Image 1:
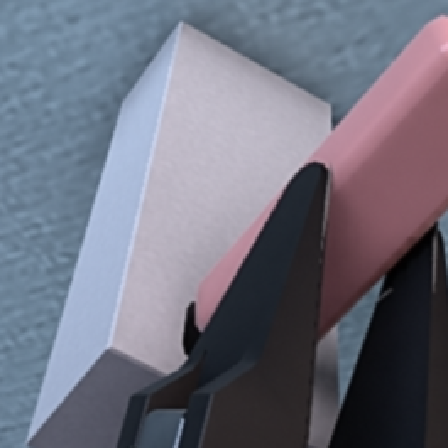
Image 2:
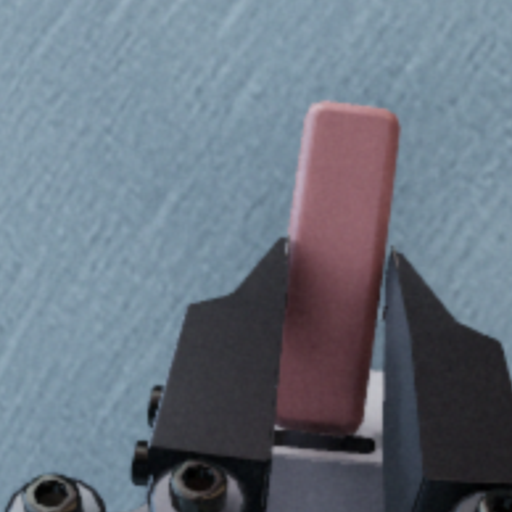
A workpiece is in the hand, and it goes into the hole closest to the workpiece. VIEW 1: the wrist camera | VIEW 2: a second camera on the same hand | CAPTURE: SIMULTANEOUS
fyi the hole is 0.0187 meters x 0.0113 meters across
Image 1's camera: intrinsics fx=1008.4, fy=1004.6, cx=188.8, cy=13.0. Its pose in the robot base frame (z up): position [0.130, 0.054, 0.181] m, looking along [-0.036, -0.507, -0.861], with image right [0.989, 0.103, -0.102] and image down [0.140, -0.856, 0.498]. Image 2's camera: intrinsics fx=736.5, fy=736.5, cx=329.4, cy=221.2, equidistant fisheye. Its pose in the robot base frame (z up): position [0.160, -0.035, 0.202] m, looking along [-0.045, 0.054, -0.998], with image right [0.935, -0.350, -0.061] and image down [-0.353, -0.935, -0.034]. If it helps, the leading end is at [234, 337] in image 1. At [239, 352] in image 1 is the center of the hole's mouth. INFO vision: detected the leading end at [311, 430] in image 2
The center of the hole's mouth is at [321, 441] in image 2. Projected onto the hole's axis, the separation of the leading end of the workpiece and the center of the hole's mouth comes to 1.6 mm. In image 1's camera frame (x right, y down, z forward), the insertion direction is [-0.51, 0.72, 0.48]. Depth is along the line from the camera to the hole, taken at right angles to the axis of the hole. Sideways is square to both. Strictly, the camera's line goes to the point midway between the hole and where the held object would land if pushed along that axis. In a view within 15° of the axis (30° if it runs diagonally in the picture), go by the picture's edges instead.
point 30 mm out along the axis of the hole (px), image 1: [359, 226]
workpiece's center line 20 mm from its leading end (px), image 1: [317, 247]
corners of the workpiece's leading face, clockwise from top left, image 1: [190, 292], [275, 338], [279, 383], [190, 337]
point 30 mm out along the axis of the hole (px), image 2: [334, 268]
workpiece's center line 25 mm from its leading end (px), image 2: [331, 288]
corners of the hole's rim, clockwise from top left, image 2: [272, 428], [375, 437], [375, 454], [262, 444]
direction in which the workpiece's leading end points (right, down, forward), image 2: [-0.13, 0.98, -0.14]
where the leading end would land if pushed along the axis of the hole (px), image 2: [311, 439]
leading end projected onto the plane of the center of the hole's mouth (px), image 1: [228, 343]
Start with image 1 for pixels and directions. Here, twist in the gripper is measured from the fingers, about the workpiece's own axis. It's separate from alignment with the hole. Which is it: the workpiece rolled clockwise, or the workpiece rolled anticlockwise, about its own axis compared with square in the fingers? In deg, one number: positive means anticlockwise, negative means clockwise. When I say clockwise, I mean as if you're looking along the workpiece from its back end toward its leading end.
-5
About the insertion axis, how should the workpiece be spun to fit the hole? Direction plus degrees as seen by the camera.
CW 2°
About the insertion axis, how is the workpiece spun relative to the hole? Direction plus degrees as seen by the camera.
CCW 2°
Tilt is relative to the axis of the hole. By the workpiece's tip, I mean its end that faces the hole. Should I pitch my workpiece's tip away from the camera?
Yes.
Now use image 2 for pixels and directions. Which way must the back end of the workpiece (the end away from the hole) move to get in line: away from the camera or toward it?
Toward it
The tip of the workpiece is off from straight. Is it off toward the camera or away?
toward
